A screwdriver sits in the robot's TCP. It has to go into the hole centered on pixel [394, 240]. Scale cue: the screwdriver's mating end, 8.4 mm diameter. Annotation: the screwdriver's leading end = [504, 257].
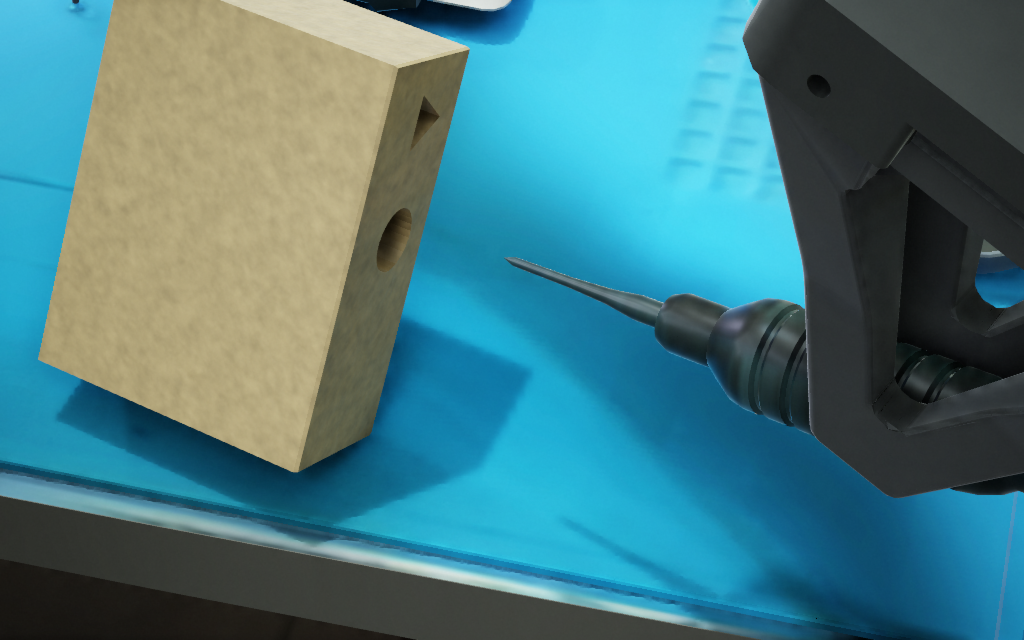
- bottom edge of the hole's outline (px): [381, 272]
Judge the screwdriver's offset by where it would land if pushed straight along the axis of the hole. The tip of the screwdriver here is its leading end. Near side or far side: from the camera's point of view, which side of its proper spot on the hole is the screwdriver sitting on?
Near side
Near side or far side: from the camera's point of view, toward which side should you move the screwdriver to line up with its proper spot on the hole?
Far side
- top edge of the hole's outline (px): [407, 208]
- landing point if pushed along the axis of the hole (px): [381, 209]
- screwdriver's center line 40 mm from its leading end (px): [749, 348]
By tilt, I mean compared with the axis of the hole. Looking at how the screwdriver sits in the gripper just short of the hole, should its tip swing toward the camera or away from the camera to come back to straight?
Its tip should swing 10° toward the camera.
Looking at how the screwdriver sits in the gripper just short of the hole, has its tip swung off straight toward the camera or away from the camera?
Its tip has swung 10° away from the camera.
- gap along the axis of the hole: 19.8 mm
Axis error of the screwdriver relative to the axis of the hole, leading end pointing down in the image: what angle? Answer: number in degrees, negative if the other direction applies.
+1
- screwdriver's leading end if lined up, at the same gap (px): [514, 288]
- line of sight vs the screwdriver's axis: 60 degrees
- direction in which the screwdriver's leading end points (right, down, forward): [-0.81, -0.31, 0.49]
